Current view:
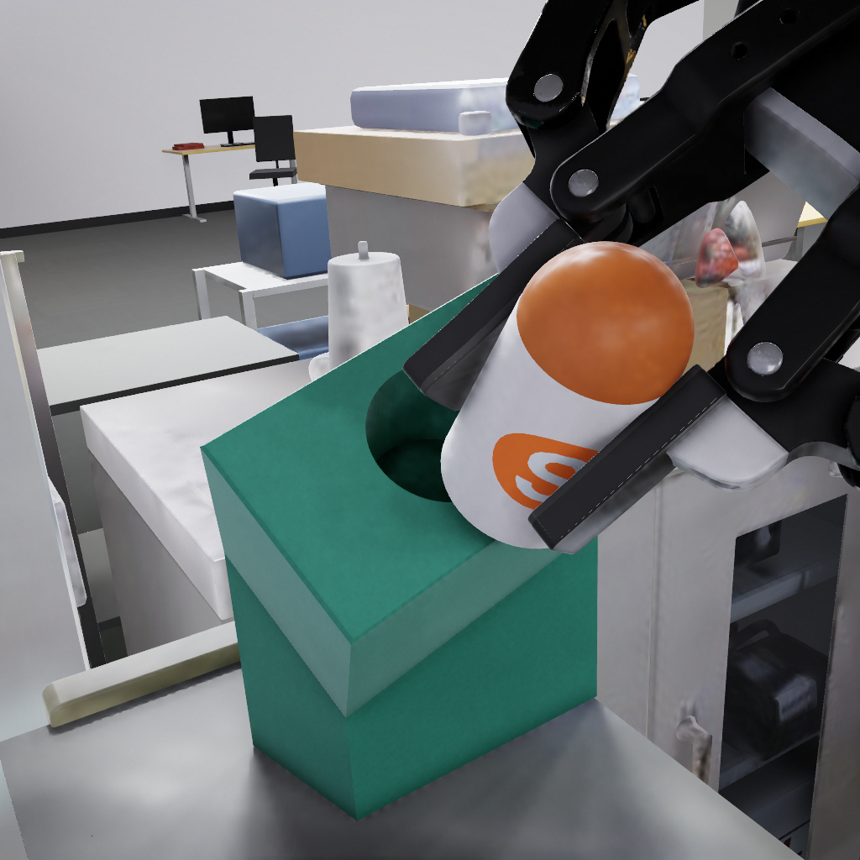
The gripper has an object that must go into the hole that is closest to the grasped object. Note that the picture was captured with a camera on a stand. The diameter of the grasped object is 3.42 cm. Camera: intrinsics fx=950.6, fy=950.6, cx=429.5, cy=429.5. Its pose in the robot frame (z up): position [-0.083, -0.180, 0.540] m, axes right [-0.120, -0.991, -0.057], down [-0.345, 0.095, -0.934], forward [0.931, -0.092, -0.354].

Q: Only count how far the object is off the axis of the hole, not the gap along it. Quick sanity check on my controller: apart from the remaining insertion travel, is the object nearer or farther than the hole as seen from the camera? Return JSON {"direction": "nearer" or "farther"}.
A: {"direction": "nearer"}
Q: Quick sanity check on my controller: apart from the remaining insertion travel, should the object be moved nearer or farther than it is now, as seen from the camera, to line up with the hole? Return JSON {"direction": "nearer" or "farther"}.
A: {"direction": "farther"}
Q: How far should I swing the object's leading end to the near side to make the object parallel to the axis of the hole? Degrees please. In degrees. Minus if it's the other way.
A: -6.0
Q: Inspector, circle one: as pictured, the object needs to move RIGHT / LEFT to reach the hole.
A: Left
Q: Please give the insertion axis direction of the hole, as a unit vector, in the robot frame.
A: [0.63, 0.06, -0.77]
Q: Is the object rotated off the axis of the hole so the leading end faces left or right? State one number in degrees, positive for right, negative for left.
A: -5.9
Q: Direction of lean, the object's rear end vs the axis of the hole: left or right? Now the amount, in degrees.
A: right, 5.9°
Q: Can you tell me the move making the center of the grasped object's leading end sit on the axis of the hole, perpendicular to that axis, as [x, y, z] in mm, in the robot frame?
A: [11.1, 12.5, 10.1]
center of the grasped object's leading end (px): [521, 475]
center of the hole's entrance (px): [447, 428]
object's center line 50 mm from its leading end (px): [612, 313]
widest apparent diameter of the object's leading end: 169 px
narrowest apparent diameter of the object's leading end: 134 px
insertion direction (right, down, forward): [-0.09, 0.51, 0.86]
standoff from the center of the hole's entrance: 4.9 mm
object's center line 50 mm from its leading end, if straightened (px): [576, 327]
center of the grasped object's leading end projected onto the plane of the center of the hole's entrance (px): [517, 486]
